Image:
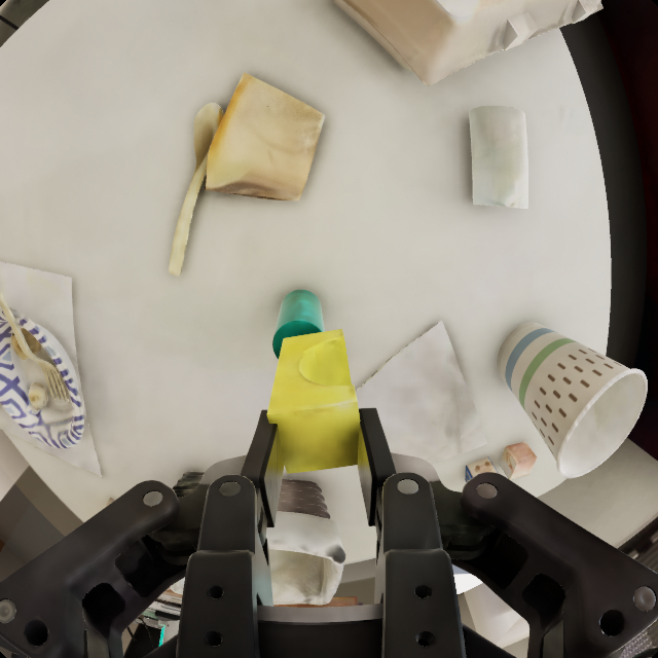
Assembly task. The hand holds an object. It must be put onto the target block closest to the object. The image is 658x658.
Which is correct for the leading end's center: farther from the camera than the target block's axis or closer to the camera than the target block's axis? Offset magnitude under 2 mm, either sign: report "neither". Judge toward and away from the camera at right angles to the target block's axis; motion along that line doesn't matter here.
farther

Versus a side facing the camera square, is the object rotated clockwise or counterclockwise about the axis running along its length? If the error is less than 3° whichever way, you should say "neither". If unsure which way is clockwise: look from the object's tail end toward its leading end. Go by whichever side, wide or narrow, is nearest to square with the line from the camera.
counterclockwise

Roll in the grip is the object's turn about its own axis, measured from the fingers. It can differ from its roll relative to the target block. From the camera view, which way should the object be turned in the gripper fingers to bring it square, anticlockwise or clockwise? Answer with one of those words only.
clockwise

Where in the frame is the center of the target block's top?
x=299, y=346

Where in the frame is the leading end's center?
x=317, y=359

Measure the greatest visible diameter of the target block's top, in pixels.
54 px

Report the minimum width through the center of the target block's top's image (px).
49 px

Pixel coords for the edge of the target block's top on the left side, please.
x=272, y=345

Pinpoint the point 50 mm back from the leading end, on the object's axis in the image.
x=319, y=423

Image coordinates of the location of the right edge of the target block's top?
x=326, y=346

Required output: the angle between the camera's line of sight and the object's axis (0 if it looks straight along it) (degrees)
28°

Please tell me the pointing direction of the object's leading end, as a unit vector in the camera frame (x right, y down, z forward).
[-0.04, -0.38, 0.92]

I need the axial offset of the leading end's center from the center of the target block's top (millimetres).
9.3 mm

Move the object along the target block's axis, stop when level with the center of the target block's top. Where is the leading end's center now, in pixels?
x=317, y=351
